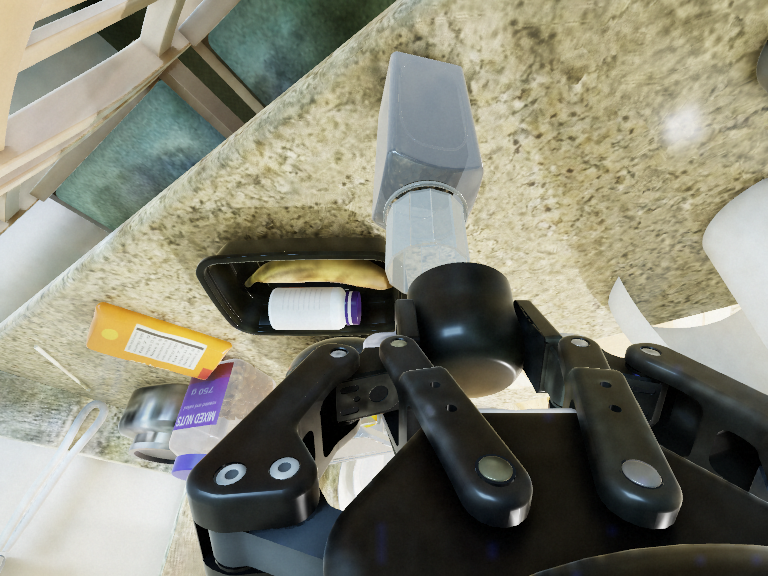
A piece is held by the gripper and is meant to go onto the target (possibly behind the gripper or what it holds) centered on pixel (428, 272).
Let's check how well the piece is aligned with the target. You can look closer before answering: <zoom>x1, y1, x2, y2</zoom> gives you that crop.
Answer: <zoom>340, 210, 570, 440</zoom>
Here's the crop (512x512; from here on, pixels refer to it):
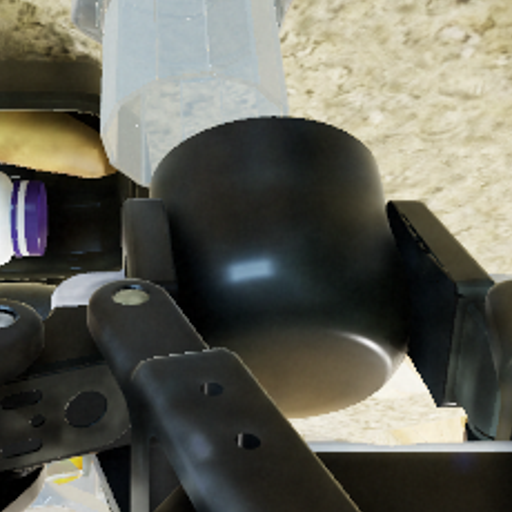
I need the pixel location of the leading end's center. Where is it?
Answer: (262, 191)
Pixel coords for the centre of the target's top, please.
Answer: (196, 138)
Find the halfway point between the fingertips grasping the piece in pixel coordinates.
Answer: (267, 242)
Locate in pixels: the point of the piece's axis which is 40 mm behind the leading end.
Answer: (280, 373)
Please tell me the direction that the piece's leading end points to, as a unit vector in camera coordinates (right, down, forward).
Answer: [0.04, -0.79, 0.61]
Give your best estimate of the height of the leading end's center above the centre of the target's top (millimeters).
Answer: 13 mm
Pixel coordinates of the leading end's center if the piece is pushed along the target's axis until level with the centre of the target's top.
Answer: (257, 142)
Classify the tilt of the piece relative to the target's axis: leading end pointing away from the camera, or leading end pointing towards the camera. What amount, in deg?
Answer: Away, 1°
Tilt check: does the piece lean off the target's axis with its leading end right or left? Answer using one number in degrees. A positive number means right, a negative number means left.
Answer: 1
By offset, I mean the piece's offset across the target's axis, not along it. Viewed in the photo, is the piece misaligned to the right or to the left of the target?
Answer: Right
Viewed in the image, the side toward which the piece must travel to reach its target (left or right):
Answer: Left
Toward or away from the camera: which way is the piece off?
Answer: Away from the camera
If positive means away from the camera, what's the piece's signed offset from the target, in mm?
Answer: +3 mm
